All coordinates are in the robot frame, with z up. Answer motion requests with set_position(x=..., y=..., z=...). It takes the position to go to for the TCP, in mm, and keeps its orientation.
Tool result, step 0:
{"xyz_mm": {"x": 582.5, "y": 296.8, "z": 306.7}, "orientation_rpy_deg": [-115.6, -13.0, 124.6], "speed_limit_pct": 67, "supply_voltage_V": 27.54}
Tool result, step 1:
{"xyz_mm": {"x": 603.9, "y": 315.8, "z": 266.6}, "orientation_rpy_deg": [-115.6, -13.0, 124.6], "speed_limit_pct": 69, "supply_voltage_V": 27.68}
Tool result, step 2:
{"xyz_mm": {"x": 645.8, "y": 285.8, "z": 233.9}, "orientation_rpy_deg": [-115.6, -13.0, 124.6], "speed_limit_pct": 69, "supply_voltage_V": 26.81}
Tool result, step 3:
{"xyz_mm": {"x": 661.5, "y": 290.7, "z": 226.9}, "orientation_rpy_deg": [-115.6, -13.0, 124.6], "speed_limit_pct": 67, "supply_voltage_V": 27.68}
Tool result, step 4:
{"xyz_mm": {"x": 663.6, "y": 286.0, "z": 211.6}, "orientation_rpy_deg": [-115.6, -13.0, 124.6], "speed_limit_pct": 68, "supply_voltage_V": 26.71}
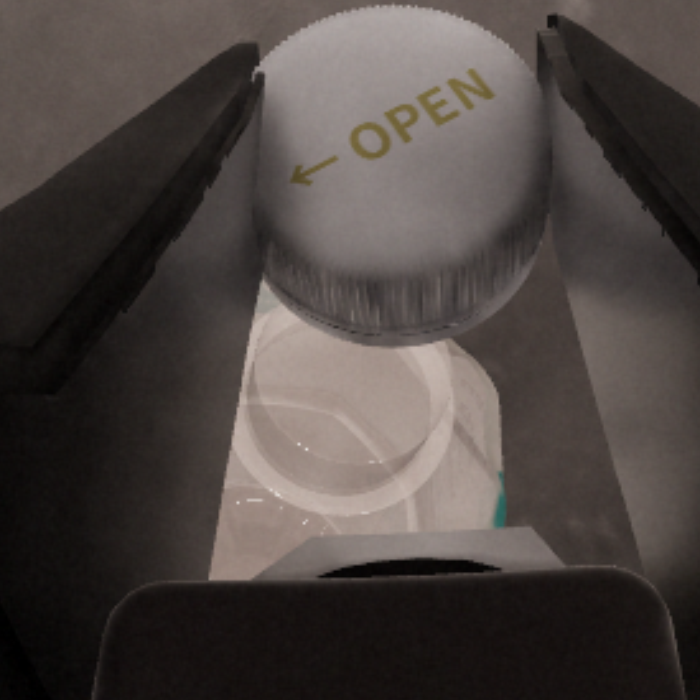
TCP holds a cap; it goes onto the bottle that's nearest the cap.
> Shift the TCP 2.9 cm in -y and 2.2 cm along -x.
set_position(x=641.6, y=257.0, z=211.6)
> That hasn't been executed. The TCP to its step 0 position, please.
set_position(x=582.5, y=296.8, z=306.7)
